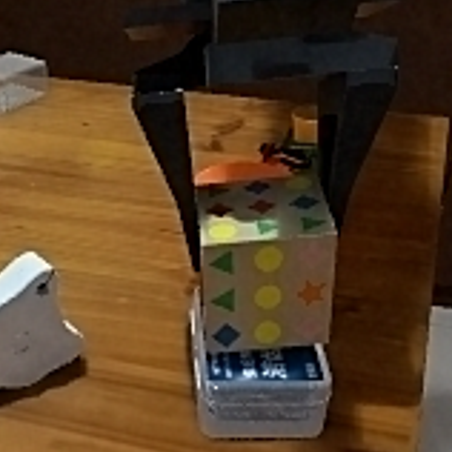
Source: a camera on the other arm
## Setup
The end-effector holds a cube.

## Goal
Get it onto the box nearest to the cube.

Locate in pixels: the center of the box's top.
(258, 330)
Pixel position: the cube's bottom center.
(260, 315)
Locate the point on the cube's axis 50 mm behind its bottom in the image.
(261, 217)
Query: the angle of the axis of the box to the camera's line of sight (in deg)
57 degrees
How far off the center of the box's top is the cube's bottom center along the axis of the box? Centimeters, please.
0.84 cm
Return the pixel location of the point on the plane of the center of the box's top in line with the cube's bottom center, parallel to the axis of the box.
(259, 329)
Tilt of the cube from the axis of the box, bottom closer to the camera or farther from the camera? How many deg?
Farther, 2 degrees
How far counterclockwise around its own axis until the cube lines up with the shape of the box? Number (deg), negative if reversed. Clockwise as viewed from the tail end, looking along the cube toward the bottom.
0
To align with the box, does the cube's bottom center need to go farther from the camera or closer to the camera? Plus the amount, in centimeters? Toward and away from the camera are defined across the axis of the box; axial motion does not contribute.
Can't tell exactly from this view: somewhere between 0.50 cm closer and 0.60 cm farther. I'd look again from closer, or from another side.
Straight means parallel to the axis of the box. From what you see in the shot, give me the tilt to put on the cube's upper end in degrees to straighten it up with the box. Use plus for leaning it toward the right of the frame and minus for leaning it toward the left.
5°
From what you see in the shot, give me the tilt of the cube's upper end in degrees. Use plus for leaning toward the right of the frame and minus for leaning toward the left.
-5°
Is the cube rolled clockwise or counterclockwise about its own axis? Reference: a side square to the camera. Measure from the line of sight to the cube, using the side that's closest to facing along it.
Counterclockwise
